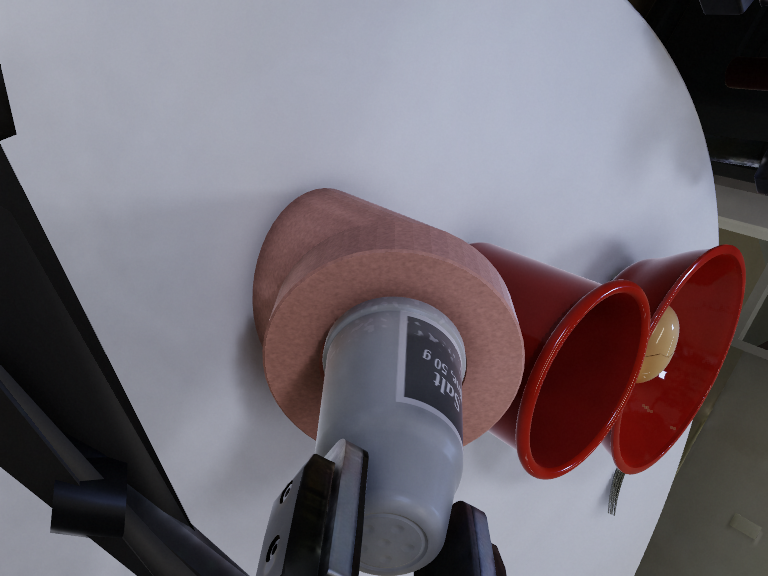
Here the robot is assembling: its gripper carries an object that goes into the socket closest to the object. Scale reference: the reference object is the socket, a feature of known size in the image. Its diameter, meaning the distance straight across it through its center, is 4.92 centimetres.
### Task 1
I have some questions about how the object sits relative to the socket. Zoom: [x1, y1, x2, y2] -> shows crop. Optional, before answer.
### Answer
[220, 146, 650, 576]
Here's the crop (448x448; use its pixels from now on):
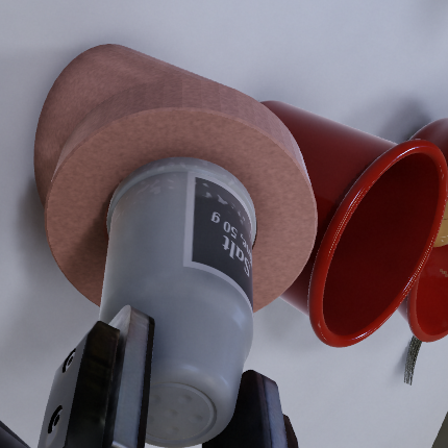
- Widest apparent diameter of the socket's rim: 154 px
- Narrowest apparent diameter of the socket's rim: 124 px
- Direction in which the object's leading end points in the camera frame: [0.05, -0.49, 0.87]
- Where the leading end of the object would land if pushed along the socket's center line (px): (181, 215)
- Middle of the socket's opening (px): (180, 230)
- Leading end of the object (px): (181, 218)
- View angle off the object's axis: 36°
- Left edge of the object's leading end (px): (109, 215)
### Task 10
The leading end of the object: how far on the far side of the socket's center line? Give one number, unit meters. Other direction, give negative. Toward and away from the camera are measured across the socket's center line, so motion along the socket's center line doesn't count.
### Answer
-0.0061
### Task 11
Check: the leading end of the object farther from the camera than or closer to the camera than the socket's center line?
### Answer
Closer
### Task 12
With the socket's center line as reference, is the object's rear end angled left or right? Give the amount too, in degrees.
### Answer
Left, 1°
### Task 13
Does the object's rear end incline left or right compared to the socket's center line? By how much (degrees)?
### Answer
Left, 1°
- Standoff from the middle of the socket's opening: 0.0016 m
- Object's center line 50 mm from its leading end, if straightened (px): (180, 336)
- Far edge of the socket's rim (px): (179, 289)
